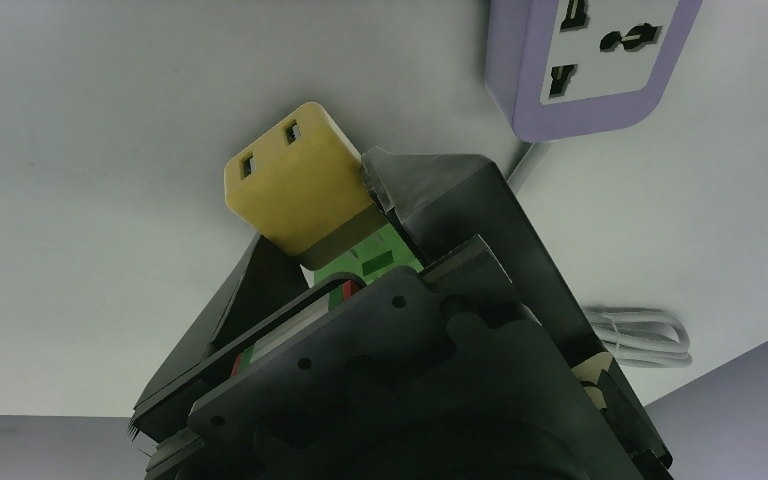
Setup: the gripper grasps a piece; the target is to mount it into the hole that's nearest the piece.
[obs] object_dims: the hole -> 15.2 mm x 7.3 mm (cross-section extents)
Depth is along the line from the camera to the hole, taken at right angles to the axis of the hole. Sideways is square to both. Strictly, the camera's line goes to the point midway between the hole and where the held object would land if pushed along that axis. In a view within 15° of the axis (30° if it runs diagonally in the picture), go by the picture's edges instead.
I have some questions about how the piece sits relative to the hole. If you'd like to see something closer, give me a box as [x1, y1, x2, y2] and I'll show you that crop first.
[290, 160, 440, 310]
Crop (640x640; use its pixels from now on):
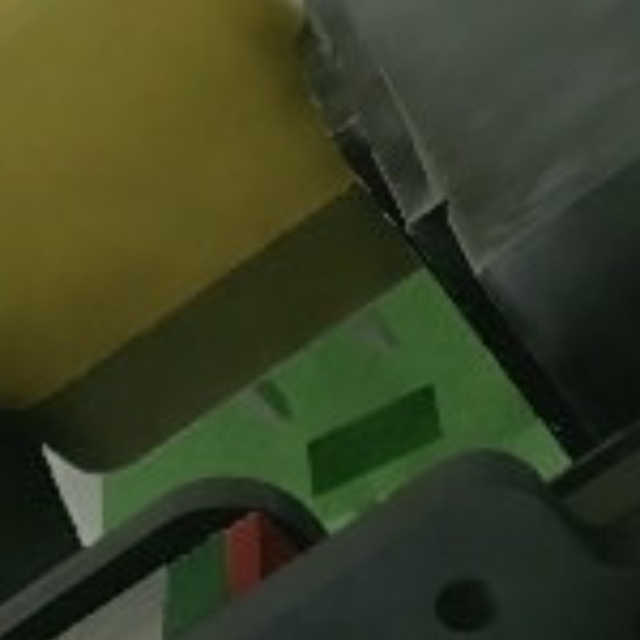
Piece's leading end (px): [337, 379]
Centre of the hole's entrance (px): [372, 440]
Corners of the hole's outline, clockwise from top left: [306, 443], [432, 382], [443, 437], [312, 499]
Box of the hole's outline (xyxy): [306, 382, 443, 499]
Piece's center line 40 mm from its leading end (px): [87, 127]
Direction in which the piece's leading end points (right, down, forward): [0.49, 0.53, 0.69]
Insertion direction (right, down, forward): [0.50, 0.54, 0.68]
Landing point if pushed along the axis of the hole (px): [383, 424]
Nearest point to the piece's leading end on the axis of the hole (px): [326, 395]
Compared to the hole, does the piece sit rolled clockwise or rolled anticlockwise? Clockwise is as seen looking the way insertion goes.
Anticlockwise
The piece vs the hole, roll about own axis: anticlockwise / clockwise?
Anticlockwise
